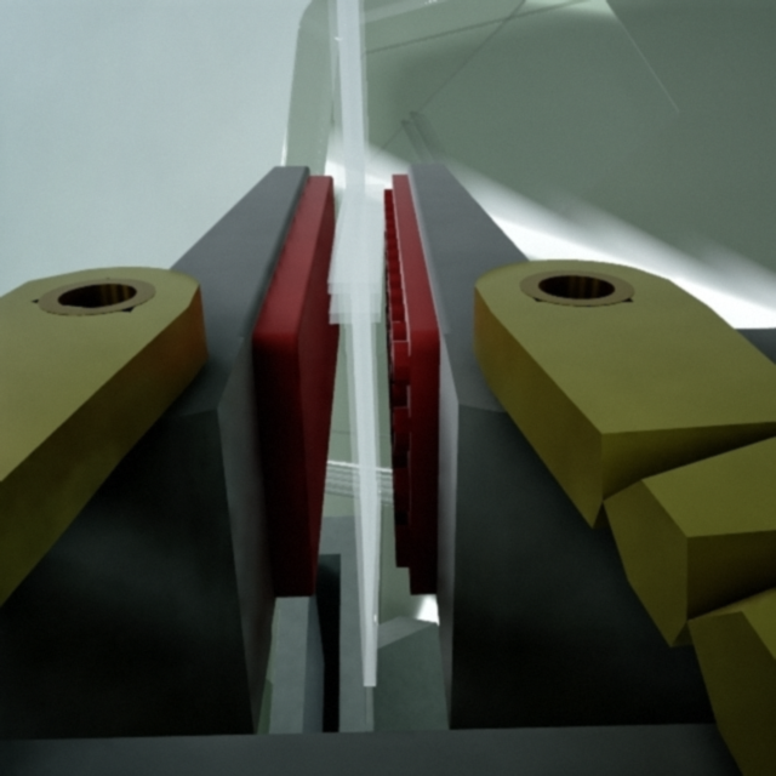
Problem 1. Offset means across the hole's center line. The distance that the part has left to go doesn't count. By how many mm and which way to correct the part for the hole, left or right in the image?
9.9 mm left

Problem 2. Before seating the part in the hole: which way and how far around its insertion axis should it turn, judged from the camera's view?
counterclockwise 2°

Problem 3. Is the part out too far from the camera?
Yes

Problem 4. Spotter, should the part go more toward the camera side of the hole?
Yes

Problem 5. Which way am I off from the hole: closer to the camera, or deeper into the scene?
Deeper into the scene.

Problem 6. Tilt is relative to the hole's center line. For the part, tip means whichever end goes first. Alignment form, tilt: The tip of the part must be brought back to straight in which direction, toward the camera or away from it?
The tip must be brought back 11° away from the camera.
